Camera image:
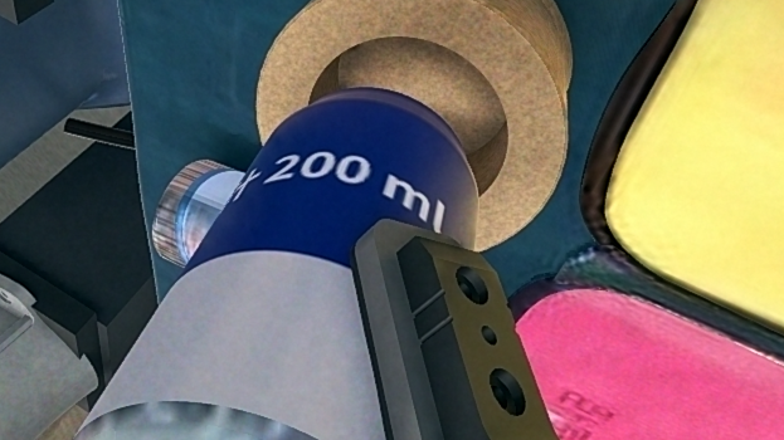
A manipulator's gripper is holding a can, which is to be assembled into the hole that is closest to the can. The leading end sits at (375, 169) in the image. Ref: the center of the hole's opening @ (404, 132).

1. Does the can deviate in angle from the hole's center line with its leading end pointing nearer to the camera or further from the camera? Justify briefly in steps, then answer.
If it were straight, the can would be seen about 34° from end-on
It's seen about 36° from end-on
Its tail end leans 36 - 34 = 2° further from the camera, so its leading end points nearer to the camera
Answer: Nearer
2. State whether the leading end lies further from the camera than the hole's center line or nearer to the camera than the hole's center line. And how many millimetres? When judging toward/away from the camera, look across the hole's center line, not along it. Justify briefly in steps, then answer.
Leading end at (375, 169), hole at (404, 132)
Gap along the axis ≈ 14.4 mm
Pushed straight in, it lands at (386, 143)
Its miss has a component of 17.1 px further from the camera
Scale that way ≈ 3.08 px/mm
Offset = 17.1 / 3.08 = 5.6 mm
Answer: Further, 5.6 mm
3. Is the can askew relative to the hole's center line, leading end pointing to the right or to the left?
Left
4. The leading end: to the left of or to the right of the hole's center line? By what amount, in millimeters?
Left, 3.4 mm
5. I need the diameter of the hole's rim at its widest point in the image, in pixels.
205 px
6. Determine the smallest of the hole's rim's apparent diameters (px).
176 px
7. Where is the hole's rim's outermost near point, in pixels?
(441, 45)
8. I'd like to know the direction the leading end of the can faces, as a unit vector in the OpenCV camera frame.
[0.20, -0.44, 0.87]
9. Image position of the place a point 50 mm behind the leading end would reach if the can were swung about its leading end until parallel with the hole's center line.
(318, 299)
